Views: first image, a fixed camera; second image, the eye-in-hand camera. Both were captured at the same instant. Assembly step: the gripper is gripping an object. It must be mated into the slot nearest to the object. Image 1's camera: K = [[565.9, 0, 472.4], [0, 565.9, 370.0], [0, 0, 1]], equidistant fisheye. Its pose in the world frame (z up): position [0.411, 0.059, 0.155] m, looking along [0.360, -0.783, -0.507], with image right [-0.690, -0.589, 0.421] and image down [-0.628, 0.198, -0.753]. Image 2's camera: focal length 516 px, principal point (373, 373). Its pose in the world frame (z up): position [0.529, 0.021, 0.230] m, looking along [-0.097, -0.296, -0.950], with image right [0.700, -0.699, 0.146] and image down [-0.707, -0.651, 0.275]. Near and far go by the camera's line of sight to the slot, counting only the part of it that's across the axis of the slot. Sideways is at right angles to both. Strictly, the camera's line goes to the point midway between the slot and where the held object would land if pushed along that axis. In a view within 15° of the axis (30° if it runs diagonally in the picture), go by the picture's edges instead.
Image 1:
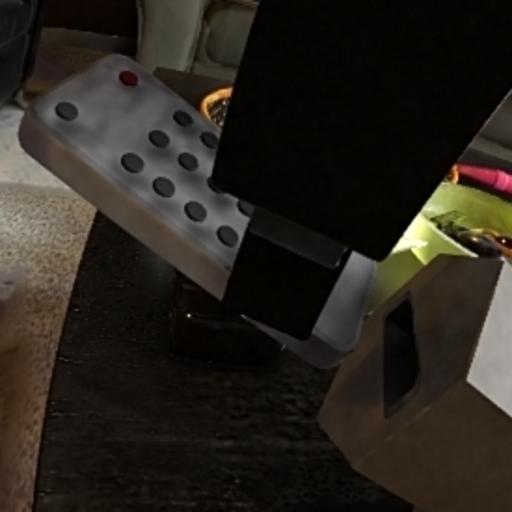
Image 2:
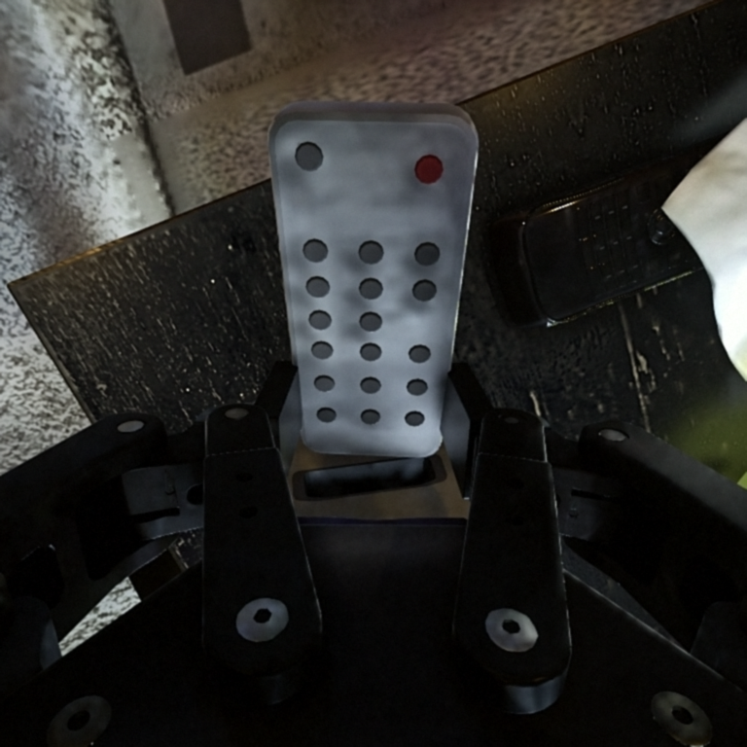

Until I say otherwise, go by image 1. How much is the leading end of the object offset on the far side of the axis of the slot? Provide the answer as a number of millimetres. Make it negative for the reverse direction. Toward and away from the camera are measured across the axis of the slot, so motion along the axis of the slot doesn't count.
0.7

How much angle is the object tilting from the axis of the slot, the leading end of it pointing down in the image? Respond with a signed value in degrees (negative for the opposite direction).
-1

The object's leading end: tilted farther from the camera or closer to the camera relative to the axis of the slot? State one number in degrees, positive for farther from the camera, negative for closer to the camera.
-1

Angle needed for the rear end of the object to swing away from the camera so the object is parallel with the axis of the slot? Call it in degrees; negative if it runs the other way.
-1

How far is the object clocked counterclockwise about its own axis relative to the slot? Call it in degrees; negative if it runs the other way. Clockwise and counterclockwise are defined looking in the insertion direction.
-13

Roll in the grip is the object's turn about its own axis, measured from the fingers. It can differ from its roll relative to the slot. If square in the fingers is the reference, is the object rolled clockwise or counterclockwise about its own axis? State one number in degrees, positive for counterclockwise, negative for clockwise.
-4
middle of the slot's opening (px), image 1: (399, 346)
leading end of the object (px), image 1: (359, 314)
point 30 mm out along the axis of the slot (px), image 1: (318, 281)
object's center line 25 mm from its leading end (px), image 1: (286, 259)
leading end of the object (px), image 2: (371, 446)
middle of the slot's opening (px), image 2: (370, 477)
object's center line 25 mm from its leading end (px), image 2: (371, 387)
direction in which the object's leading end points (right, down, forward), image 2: [-0.01, 0.79, 0.62]
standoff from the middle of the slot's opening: 15.0 mm
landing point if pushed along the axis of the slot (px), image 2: (371, 476)
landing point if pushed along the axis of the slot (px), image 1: (398, 345)
